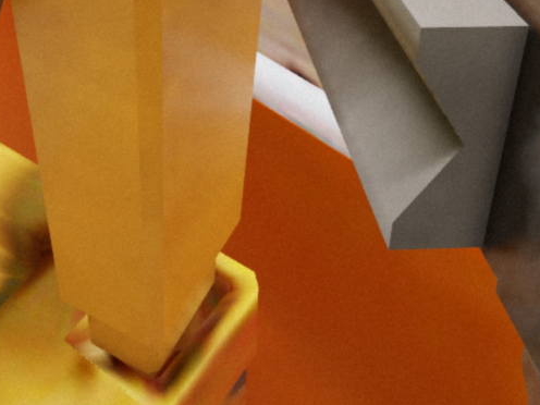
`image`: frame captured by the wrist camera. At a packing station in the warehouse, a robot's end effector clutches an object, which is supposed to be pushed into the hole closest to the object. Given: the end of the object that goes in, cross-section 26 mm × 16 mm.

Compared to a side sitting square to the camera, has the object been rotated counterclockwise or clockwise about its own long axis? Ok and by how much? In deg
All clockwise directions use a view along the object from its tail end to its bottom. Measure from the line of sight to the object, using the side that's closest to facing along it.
Clockwise, 32°
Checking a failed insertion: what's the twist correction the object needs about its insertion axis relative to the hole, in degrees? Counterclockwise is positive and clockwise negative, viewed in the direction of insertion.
-7°
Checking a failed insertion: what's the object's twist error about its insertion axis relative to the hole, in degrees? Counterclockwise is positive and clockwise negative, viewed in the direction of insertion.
7°
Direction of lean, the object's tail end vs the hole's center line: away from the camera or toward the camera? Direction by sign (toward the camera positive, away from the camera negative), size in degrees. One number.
1
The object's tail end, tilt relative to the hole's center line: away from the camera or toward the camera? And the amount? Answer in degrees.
Toward, 1°
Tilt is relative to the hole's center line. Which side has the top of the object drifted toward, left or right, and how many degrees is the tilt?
Right, 3°
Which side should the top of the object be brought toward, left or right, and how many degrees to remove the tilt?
Left, 3°
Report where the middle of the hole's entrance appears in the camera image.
(162, 309)
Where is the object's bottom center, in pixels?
(153, 306)
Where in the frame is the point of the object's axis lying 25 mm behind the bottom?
(151, 234)
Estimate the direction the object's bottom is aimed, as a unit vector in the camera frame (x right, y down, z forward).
[-0.01, 0.71, 0.71]
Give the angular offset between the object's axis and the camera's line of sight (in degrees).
31°
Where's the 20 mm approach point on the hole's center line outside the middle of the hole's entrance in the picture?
(155, 252)
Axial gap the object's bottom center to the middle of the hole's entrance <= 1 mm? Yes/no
Yes
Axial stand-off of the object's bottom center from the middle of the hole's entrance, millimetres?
1.0 mm
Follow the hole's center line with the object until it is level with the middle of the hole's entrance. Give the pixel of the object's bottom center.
(153, 308)
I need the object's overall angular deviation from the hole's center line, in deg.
3°
